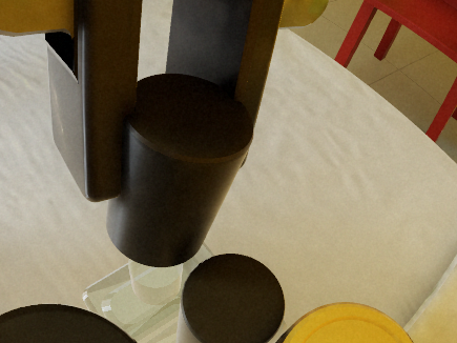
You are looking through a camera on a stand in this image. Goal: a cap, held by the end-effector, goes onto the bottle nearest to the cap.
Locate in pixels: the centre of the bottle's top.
(155, 262)
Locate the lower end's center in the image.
(156, 223)
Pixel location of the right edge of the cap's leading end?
(204, 227)
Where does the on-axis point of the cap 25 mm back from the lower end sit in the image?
(186, 123)
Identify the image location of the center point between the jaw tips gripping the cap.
(146, 156)
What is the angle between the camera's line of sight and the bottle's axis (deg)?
26°
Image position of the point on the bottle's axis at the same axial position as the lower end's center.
(154, 223)
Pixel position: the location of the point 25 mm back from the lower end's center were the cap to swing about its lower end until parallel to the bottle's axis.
(154, 129)
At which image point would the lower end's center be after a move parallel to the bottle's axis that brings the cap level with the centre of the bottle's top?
(157, 262)
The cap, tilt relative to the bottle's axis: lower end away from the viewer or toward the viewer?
toward
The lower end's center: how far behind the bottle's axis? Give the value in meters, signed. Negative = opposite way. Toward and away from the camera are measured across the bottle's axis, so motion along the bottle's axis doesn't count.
0.000
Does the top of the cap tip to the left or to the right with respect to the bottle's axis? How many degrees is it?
right, 11°
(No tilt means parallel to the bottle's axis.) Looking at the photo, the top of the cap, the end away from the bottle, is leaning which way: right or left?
right
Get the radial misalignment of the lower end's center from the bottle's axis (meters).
0.000 m
